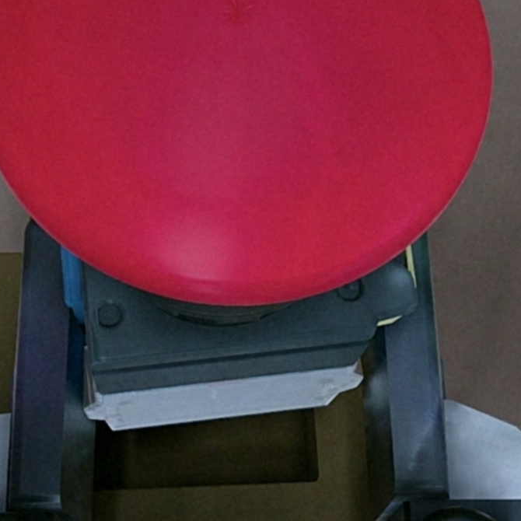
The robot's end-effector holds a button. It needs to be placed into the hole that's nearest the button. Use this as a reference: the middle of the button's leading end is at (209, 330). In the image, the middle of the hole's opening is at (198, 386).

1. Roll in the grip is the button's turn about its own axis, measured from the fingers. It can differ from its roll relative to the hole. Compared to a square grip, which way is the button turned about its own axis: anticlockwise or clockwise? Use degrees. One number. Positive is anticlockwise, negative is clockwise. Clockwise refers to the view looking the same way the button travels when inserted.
+7

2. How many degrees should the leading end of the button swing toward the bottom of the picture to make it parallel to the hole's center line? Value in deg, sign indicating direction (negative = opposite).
-1

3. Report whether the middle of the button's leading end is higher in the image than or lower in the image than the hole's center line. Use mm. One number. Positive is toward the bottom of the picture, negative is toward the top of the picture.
-5.8

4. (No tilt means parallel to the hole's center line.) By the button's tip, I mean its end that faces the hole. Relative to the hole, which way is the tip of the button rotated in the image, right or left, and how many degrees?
Right, 2 degrees

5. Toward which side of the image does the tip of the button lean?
Right

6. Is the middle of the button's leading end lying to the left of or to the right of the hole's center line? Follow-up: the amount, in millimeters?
Right, 0.8 mm

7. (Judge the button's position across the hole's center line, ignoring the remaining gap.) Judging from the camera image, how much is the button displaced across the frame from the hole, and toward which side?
0.8 mm toward the right

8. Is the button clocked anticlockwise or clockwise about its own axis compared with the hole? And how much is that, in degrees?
Anticlockwise, 5°

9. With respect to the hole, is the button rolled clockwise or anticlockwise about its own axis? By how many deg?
Anticlockwise, 5°
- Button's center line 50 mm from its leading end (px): (221, 192)
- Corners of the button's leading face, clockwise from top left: (96, 255), (298, 234), (326, 408), (112, 433)
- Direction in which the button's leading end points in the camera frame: [-0.05, 0.31, 0.95]
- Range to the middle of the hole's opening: 15.2 cm

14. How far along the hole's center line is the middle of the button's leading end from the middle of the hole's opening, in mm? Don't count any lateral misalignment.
Unclear from nearly end-on: roughly 10 to 26 mm. A side view would help.
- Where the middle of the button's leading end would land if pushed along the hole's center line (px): (203, 353)
